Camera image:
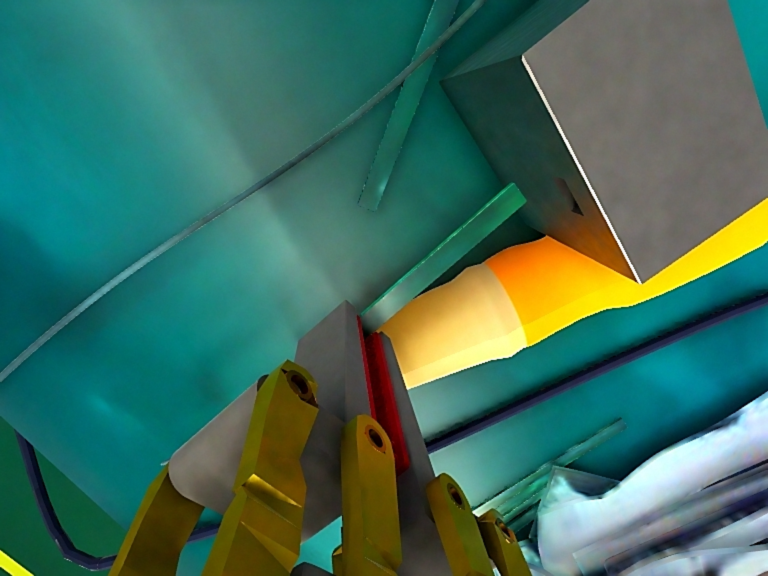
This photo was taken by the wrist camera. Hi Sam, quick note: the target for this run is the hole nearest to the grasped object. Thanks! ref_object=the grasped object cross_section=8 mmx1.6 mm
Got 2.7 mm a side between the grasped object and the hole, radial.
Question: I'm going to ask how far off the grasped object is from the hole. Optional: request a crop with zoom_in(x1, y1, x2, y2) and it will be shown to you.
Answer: zoom_in(400, 110, 610, 320)
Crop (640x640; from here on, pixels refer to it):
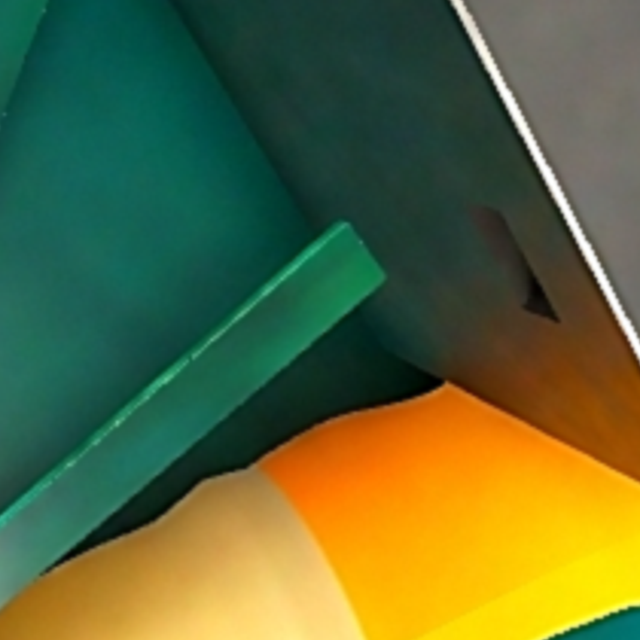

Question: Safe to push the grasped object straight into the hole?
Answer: Not yet. Tilt the grasped object's rear end 4° toward the top of the picture and 4° toward the viewer, pivoting on its leading end. Turn it 5° anticlockwise, as seen from its rear end. Shift the grasped object 10 mm toward the bottom of the picture and 7 mm toward the viewer. Then guide it straight in.
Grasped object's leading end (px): (364, 248)
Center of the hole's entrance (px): (511, 261)
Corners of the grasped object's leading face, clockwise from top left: (340, 217), (347, 221), (388, 278), (381, 273)
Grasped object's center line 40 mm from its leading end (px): (67, 504)
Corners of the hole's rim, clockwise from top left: (461, 200), (499, 209), (561, 323), (522, 309)
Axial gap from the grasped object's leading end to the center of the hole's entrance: 8 mm
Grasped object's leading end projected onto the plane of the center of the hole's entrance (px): (431, 198)
